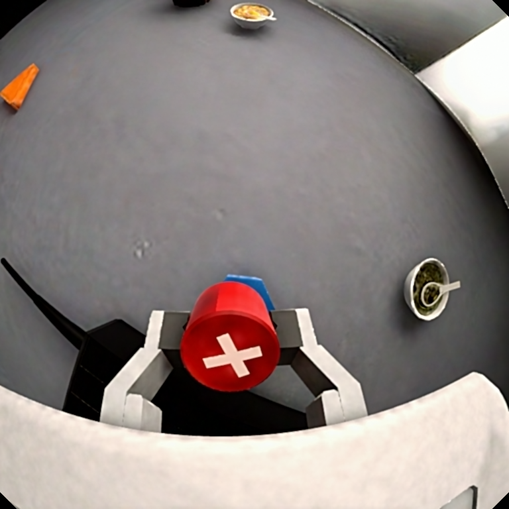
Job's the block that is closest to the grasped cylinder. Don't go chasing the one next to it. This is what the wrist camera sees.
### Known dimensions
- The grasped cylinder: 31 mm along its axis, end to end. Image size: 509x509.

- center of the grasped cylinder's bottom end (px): (230, 316)
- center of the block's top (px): (241, 308)
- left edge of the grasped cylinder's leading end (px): (193, 315)
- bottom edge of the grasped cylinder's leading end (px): (230, 347)
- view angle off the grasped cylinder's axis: 24°
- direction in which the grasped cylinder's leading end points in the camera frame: [-0.09, -0.16, 0.98]
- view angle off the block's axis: 10°
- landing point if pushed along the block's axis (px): (230, 311)
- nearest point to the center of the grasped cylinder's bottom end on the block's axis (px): (242, 312)
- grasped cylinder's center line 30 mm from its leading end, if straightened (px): (229, 336)
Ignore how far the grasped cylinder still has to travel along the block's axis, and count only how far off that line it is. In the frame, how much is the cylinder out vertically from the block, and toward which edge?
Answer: 1.5 mm, toward the bottom edge
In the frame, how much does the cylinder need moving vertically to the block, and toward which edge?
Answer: 1.5 mm, toward the top edge
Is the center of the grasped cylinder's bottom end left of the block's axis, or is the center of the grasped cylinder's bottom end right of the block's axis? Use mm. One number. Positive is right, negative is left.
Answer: -5.2
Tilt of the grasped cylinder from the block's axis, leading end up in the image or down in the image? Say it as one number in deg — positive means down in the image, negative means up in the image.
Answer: -13
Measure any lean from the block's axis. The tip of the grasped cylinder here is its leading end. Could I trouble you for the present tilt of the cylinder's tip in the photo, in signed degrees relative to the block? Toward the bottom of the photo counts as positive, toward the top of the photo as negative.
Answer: -13°
